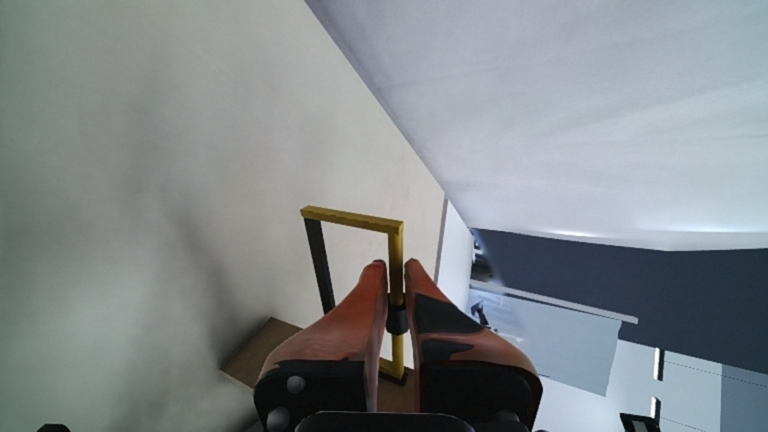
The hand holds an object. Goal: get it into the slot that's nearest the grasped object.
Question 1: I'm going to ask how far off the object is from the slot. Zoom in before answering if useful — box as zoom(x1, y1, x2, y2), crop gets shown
zoom(190, 120, 480, 410)
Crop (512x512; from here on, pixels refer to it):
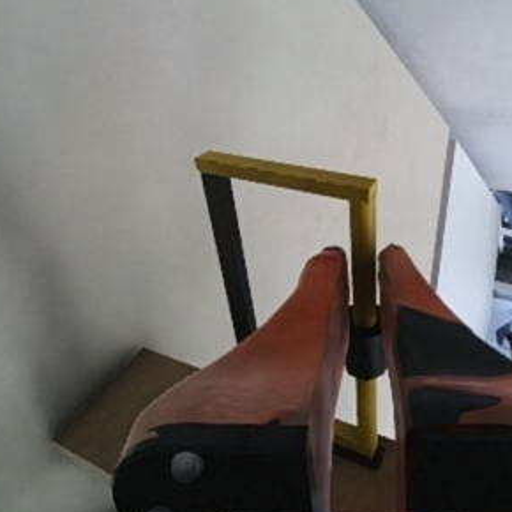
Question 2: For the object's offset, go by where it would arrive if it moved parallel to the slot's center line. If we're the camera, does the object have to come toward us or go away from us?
toward us
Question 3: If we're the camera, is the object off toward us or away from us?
away from us
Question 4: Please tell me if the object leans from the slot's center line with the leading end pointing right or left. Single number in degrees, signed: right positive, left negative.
-4.7
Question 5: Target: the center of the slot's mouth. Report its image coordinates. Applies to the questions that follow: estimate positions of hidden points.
(311, 431)
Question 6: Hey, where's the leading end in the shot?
(308, 421)
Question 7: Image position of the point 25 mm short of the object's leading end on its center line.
(303, 378)
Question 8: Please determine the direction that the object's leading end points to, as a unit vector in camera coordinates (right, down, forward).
[0.04, 0.89, 0.45]
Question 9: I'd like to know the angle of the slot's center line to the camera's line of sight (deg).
32.7
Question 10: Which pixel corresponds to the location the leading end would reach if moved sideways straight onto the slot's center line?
(310, 427)
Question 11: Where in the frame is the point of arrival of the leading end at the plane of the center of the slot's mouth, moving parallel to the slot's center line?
(309, 425)
